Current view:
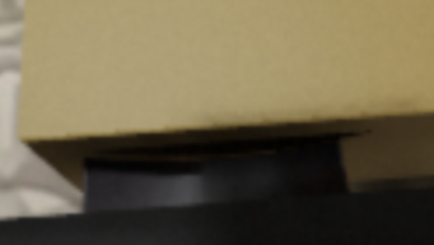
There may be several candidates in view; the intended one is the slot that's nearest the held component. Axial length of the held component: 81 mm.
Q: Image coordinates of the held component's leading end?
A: [211, 154]

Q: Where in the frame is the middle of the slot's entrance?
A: [229, 147]

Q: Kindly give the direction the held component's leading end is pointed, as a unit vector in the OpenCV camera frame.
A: [-0.05, -0.86, 0.50]

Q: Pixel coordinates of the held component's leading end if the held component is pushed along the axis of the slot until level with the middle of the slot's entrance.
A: [210, 149]

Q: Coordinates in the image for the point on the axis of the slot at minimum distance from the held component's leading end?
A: [230, 152]

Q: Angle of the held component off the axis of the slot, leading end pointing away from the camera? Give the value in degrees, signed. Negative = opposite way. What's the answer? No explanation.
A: 8

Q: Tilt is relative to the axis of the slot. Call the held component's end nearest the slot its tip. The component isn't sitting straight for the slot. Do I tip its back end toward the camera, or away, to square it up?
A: Away
